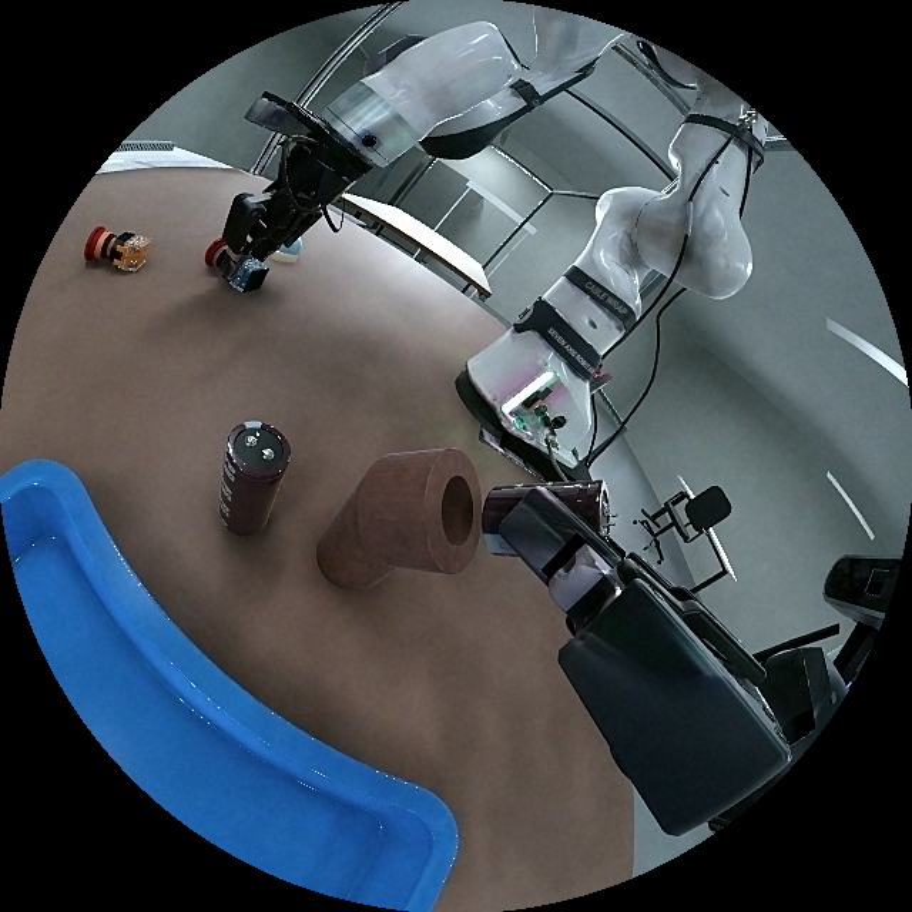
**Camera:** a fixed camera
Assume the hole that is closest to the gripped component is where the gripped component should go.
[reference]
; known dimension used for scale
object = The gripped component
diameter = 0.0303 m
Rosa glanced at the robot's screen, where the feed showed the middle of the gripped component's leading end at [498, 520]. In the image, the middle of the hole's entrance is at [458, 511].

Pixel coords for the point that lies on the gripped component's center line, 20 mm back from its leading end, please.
[542, 521]
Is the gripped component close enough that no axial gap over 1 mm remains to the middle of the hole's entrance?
no
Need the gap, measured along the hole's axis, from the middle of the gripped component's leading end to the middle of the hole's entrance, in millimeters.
18.3
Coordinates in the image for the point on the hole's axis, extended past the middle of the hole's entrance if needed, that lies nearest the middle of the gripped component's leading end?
[497, 510]
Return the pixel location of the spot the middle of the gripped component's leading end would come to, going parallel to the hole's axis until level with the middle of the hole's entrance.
[459, 520]
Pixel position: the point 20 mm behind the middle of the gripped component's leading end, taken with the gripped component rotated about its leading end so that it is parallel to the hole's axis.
[544, 520]
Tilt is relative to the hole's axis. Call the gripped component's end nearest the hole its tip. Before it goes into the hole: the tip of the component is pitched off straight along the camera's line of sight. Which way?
Away from the lens
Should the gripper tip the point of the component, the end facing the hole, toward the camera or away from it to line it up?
Toward the camera
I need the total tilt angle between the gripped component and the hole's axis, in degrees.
9
